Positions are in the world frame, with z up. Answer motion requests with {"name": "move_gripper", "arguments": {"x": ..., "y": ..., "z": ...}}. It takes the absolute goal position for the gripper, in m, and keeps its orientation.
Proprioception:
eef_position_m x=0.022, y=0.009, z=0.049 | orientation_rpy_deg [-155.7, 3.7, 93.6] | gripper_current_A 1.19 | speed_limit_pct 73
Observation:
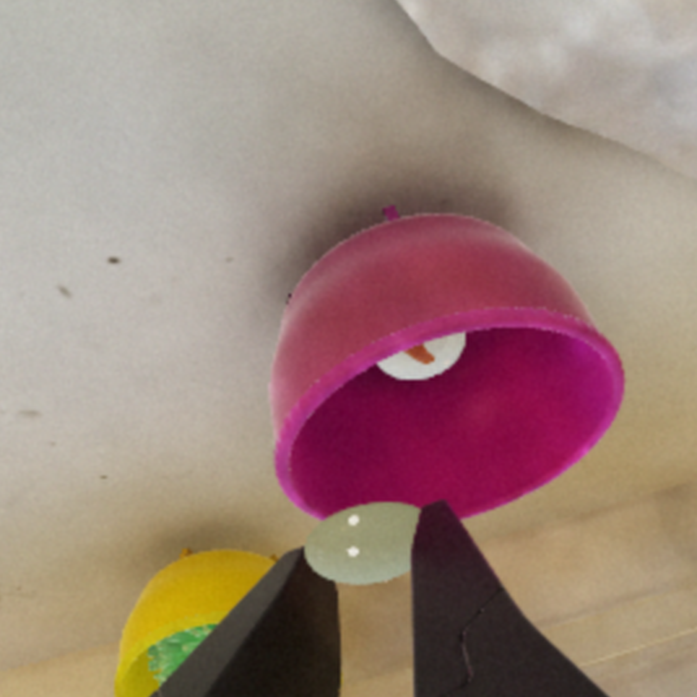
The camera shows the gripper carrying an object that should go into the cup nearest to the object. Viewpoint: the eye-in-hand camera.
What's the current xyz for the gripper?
x=0.022, y=0.009, z=0.049

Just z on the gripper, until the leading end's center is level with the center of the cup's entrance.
{"name": "move_gripper", "arguments": {"x": 0.022, "y": 0.009, "z": 0.038}}
